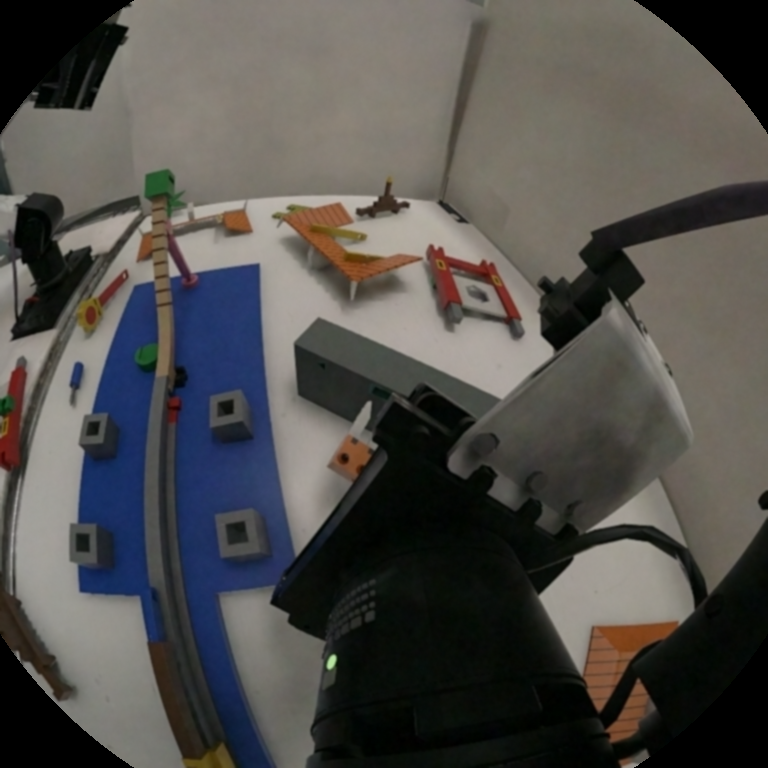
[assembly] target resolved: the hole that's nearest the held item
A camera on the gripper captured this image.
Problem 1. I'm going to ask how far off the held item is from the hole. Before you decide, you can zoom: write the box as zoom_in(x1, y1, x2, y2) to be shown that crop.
zoom_in(280, 330, 460, 510)
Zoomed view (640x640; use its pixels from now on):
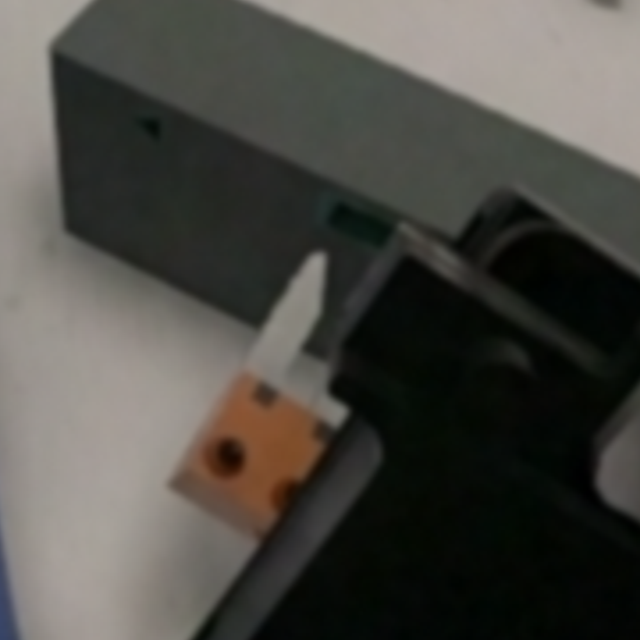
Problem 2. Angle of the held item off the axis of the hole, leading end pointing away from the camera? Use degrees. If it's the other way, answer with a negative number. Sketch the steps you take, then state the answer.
If it were straight, the held item would be seen about 57° from end-on
It's seen about 62° from end-on
Its tail end leans 62 - 57 = 5° farther from the camera, so its leading end points closer to the camera
Answer: -5
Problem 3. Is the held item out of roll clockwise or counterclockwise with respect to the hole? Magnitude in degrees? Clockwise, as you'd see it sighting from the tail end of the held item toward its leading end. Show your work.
Across its leading end, its midline runs from (313, 254) to (399, 312)
Matched to the hole, that would run from (310, 261) to (403, 306)
So it's rolled about 16° clockwise
Answer: 16 deg clockwise
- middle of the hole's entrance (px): (383, 237)
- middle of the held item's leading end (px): (356, 283)
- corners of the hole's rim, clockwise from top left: (330, 195), (446, 250), (436, 277), (324, 224)
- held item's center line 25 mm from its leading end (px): (296, 389)
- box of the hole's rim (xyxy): [324, 195, 446, 277]
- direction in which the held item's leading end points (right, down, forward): [0.43, -0.72, 0.54]
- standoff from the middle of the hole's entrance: 12.5 mm
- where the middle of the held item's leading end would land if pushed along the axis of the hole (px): (382, 238)
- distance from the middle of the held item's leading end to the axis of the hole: 0.5 mm
